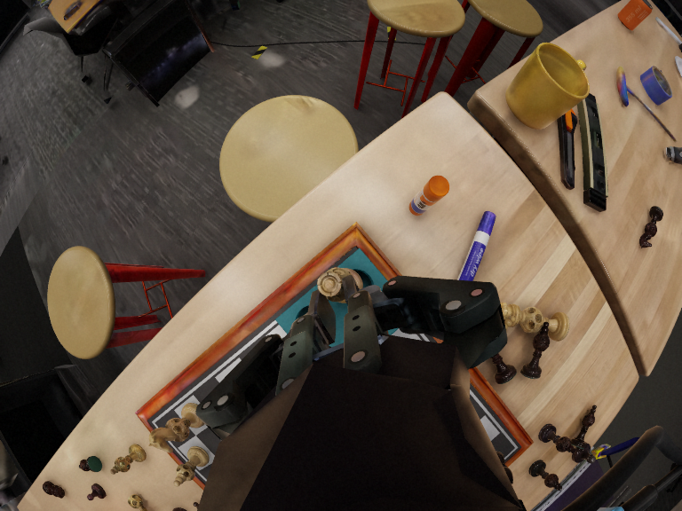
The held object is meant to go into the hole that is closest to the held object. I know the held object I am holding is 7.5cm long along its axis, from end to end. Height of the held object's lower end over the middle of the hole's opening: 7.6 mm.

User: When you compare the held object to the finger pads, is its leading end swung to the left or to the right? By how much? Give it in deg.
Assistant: 0 deg
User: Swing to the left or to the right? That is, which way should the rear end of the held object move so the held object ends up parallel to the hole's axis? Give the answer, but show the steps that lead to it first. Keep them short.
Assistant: Leading end at [345, 285]
50 mm back along its center line: [335, 283]
If it were straight, that would be at [346, 286]
The difference has a component of 11.3 px to the left
At about 1.45 px/mm, that's 11.3 / 1.45 = 7.8 mm
Its rear end leans asin(7.8 / 50) = 9° that way, so its leading end points to the right
Answer: right
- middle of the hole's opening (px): [355, 287]
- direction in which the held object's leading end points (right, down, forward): [0.15, 0.12, 0.98]
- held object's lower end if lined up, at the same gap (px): [356, 287]
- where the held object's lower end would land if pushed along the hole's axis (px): [345, 285]
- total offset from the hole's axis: 9.4 mm
